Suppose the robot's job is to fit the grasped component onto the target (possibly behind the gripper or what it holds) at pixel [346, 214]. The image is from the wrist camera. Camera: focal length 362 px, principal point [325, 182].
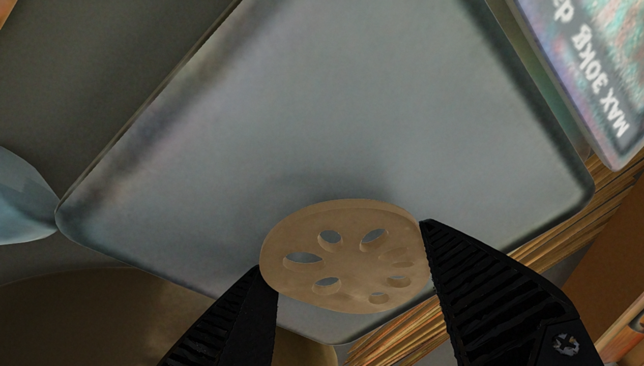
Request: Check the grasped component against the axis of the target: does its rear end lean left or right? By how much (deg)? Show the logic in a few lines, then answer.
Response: Leading end at [351, 261]
10 mm back along its center line: [353, 285]
If it were straight, that would be at [355, 284]
The difference has a component of 2.8 px left
At about 2.86 px/mm, that's 2.8 / 2.86 = 1.0 mm
Its rear end leans asin(1.0 / 10) = 6° that way, so its leading end points right
=> Left, 6°
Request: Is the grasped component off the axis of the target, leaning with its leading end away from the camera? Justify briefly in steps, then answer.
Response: If it were straight, the grasped component would be seen about 51° from end-on
It's seen about 56° from end-on
Its rear end leans 56 - 51 = 5° away from the camera, so its leading end points towards the camera
=> No
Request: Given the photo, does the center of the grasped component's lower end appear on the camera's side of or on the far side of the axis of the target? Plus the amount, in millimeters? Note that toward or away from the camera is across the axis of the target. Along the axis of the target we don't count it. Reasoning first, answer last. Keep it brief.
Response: Leading end at [351, 261], target at [346, 214]
Gap along the axis ≈ 15.4 mm
Pushed straight on, it lands at [344, 231]
Its miss has a component of 16.8 px away from the camera
Scale that way ≈ 1.79 px/mm
Offset = 16.8 / 1.79 = 9.4 mm
=> Far side, 9.4 mm
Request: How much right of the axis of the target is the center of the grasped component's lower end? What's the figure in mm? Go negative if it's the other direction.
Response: -2.1
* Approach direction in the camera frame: [-0.11, -0.61, 0.78]
